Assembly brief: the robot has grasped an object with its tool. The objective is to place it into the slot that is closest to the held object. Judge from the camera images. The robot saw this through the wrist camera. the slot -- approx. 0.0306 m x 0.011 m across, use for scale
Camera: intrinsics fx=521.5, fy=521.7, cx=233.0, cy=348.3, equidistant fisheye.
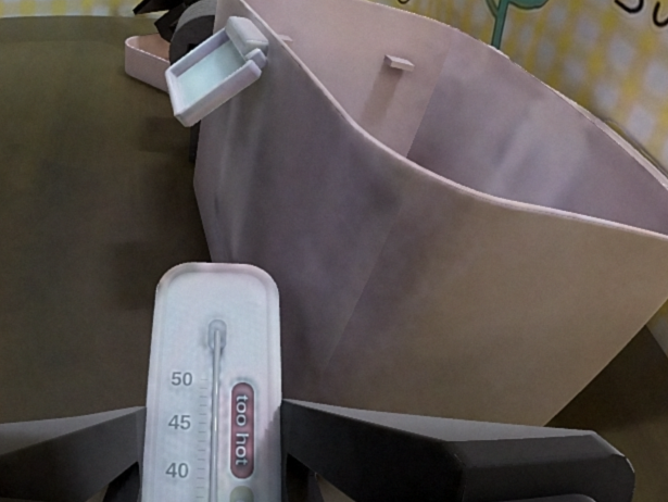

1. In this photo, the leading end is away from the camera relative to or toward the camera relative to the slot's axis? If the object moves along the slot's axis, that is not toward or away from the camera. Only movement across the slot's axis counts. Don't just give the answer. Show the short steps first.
Leading end at (218, 271), slot at (211, 54)
Gap along the axis ≈ 211.9 mm
Pushed straight in, it lands at (224, 41)
Its miss has a component of 13.7 px toward the camera
Scale that way ≈ 1.54 px/mm
Offset = 13.7 / 1.54 = 8.9 mm
So: Toward
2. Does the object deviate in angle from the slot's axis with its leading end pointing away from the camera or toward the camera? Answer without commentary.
Toward
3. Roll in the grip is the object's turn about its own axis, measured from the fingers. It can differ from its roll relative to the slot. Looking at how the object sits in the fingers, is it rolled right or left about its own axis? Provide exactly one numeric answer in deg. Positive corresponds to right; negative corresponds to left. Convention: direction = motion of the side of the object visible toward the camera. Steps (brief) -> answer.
Across its leading end, its midline runs from (175, 270) to (261, 273)
Square in the fingers, that would run from (174, 270) to (261, 273)
So it's rolled about 0°
So: 0
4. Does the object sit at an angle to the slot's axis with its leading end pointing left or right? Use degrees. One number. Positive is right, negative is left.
0
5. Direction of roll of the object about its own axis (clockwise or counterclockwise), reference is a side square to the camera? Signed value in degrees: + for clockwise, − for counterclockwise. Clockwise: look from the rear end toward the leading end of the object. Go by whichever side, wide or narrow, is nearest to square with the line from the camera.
0
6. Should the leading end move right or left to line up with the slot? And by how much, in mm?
Left, 6.8 mm
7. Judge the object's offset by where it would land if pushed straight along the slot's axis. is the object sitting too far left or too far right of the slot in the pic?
too far right
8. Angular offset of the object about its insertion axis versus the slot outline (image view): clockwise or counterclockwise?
counterclockwise
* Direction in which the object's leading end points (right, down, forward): [0.01, -0.91, 0.42]
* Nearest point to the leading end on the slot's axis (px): (190, 295)
